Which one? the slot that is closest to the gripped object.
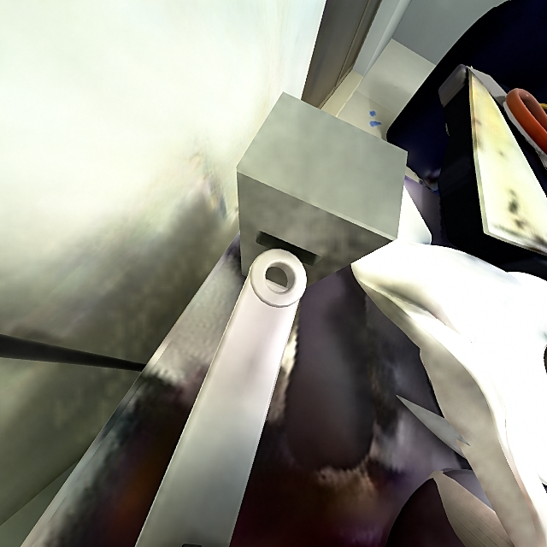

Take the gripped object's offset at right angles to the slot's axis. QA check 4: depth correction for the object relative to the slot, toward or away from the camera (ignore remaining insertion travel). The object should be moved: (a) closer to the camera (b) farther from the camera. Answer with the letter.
a
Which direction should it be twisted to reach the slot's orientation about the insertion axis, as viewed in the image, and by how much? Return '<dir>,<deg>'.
counterclockwise,9
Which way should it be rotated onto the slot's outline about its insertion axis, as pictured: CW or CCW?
CCW
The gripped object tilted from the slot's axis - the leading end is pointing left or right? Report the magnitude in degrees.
left, 1°
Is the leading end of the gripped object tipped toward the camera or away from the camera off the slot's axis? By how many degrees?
0°
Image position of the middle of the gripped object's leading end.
(286, 253)
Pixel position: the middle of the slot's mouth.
(287, 249)
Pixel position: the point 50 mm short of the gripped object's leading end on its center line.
(229, 414)
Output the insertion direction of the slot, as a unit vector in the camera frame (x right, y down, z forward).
[0.34, -0.88, 0.32]
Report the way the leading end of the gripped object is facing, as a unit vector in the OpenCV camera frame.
[0.33, -0.89, 0.32]
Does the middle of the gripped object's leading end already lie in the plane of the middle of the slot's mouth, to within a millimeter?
yes
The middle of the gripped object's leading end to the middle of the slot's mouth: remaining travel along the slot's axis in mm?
0.5 mm
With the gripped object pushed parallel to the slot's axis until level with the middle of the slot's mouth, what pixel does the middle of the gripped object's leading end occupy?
(286, 252)
